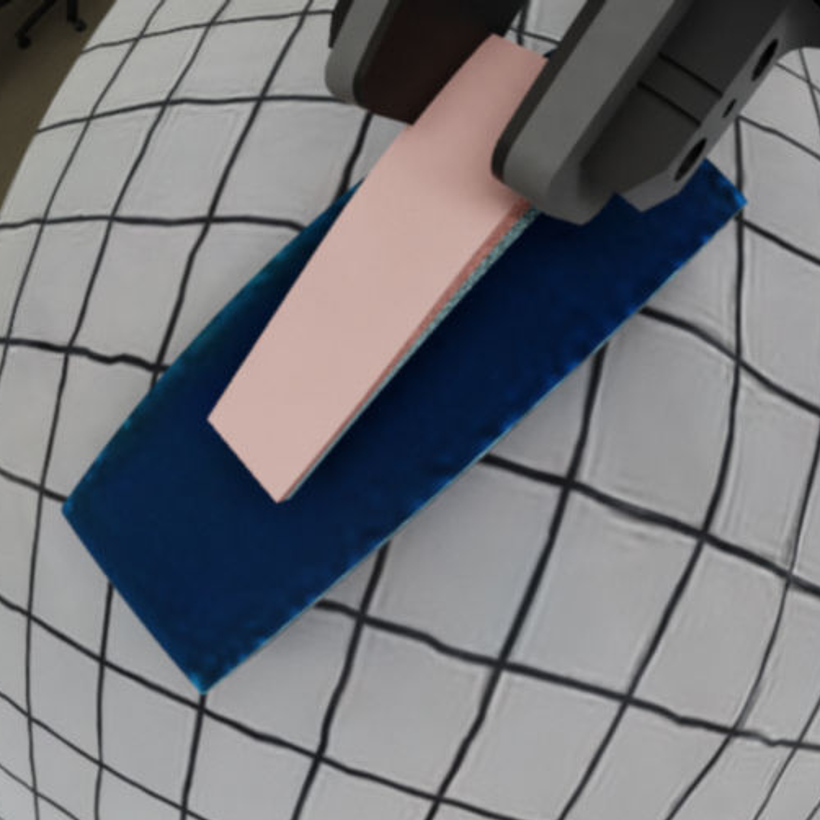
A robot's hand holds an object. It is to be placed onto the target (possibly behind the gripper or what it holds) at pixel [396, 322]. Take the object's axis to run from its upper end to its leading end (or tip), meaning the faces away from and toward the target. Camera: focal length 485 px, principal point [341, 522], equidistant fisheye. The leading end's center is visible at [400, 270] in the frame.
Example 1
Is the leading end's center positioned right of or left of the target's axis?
Right
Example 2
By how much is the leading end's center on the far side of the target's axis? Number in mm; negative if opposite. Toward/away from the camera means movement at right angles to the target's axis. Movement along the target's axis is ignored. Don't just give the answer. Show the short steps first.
Leading end at [400, 270], target at [396, 322]
Gap along the axis ≈ 16.6 mm
Pushed straight on, it lands at [410, 306]
Its miss has a component of 10.9 px away from the camera
Scale that way ≈ 5.4 px/mm
Offset = 10.9 / 5.4 = 2.0 mm
Answer: 2.0
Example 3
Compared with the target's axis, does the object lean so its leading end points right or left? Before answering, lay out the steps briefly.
Leading end at [400, 270]
10 mm back along its center line: [372, 248]
If it were straight, that would be at [392, 239]
The difference has a component of 21.6 px left
At about 8.19 px/mm, that's 21.6 / 8.19 = 2.6 mm
Its upper end leans asin(2.6 / 10) = 15° that way, so its leading end points right
Answer: Right
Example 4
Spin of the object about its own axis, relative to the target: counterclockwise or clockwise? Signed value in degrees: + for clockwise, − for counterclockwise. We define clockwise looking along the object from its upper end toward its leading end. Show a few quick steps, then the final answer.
Across its leading end, its midline runs from [255, 455] to [560, 97]
Matched to the target, that would run from [248, 447] to [571, 104]
So it's rolled about 3° counterclockwise
Answer: -3
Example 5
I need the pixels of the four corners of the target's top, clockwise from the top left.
[56, 510], [562, 41], [753, 201], [200, 700]
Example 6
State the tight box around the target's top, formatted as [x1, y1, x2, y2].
[56, 41, 753, 700]
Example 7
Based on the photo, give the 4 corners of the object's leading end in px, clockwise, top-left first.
[506, 69], [617, 133], [292, 498], [221, 416]
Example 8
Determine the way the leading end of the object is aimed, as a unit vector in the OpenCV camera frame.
[0.45, -0.19, 0.87]
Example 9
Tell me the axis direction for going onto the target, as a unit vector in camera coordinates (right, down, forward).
[0.22, -0.11, 0.97]
